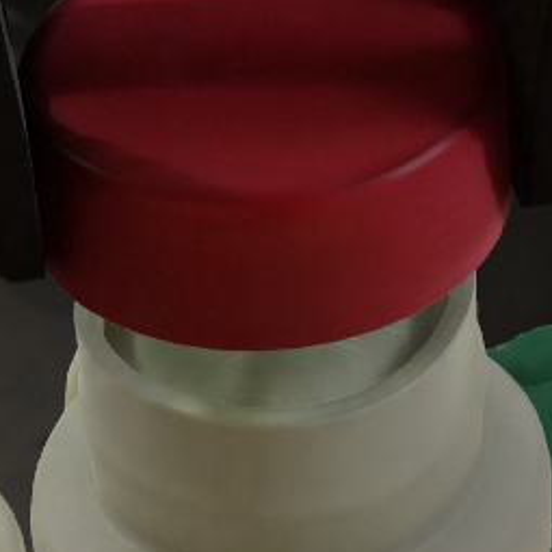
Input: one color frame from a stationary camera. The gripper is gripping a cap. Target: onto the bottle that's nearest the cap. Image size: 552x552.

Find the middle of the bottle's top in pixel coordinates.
[267, 282]
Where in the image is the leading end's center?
[269, 195]
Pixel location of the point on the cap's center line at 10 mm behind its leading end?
[261, 92]
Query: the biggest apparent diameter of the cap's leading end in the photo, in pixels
485
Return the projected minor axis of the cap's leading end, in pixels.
295
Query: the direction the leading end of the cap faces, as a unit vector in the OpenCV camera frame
[0.05, 0.78, 0.63]
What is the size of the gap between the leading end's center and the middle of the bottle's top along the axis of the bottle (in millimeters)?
12.1
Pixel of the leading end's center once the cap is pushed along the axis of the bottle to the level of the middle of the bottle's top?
[279, 309]
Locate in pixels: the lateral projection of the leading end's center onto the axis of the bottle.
[258, 168]
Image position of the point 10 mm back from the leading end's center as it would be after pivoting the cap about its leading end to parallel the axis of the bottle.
[261, 95]
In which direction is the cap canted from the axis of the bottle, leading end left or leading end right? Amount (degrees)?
0°
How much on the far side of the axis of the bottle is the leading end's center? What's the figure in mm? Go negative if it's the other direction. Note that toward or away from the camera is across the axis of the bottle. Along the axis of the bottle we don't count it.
-3.5
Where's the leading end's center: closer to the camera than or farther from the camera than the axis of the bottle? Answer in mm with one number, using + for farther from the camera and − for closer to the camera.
-3.5
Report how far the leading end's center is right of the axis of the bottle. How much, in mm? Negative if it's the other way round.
0.7
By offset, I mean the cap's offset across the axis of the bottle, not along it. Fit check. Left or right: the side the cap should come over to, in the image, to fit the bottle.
Left
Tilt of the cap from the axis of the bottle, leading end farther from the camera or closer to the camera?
closer
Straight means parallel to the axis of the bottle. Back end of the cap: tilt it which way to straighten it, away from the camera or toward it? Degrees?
Toward the camera, 2°
